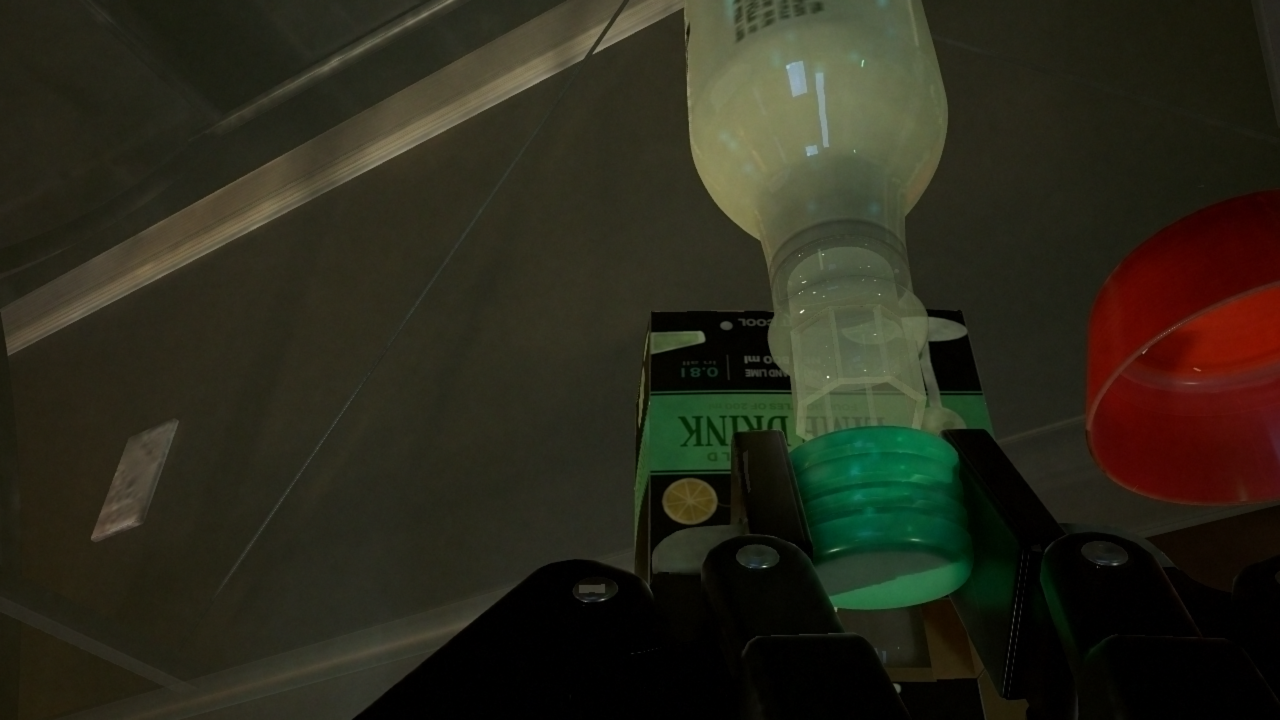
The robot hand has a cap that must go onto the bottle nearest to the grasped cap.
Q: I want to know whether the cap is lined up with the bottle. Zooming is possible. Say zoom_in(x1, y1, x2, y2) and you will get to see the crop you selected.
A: zoom_in(690, 310, 1060, 680)
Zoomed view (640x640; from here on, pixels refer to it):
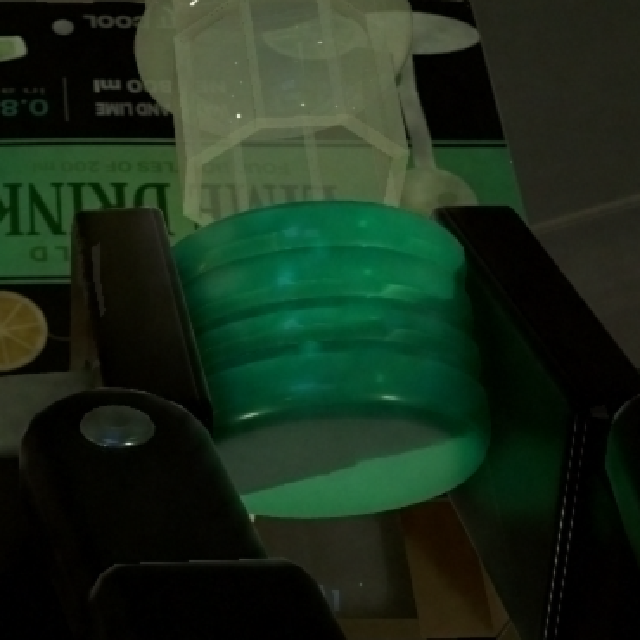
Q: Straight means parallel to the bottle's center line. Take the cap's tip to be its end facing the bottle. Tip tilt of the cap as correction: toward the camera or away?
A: As correction, the tip should be tilted 8.1° away from the camera.
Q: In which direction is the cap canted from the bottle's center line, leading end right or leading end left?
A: Right
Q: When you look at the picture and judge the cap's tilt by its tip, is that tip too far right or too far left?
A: The tip is too far right.
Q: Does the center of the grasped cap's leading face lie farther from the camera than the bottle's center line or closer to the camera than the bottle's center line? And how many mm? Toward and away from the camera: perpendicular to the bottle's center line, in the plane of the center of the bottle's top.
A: Closer, 2.9 mm
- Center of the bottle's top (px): (293,184)
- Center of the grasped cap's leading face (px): (306,267)
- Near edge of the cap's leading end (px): (294,195)
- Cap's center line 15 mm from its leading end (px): (325,439)
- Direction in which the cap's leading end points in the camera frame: [0.01, -0.85, 0.52]
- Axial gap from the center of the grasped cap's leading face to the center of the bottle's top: 10.7 mm
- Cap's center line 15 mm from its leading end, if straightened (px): (329,427)
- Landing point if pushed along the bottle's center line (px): (291,164)
